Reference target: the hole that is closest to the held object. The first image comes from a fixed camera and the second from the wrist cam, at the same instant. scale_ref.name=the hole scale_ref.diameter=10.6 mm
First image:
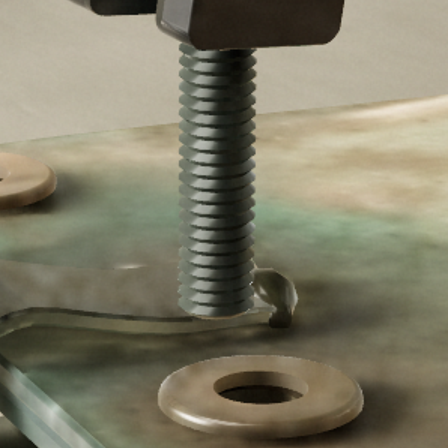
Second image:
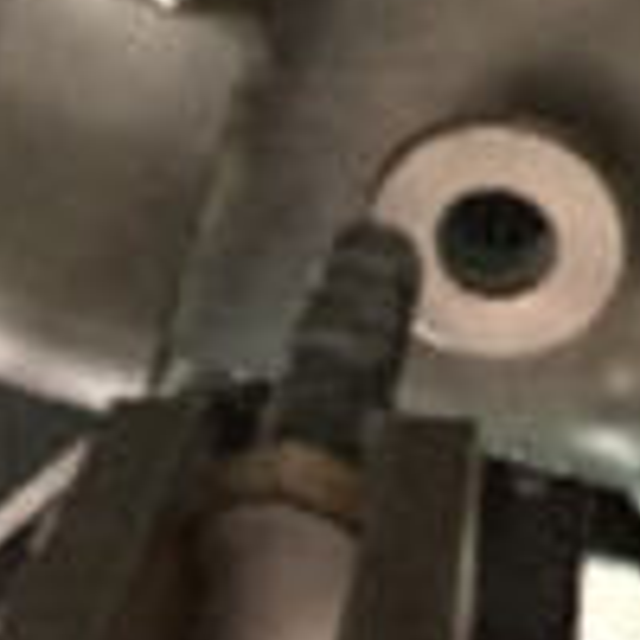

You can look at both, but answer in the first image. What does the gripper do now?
Move the held object 5.4 mm right and 8.1 mm closer to the camera. Then guide it straight in.
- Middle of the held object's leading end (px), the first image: (216, 308)
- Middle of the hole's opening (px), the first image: (260, 387)
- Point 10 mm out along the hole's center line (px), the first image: (262, 307)
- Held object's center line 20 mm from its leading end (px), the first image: (217, 148)
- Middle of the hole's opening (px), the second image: (496, 244)
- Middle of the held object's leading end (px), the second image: (374, 263)
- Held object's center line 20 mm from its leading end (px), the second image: (337, 386)
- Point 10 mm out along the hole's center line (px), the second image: (483, 297)
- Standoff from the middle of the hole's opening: 7.0 mm
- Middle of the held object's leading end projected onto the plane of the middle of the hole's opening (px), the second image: (386, 227)
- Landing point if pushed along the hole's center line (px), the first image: (215, 363)
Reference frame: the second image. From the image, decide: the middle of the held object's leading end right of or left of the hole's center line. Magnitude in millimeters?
9.6 mm left
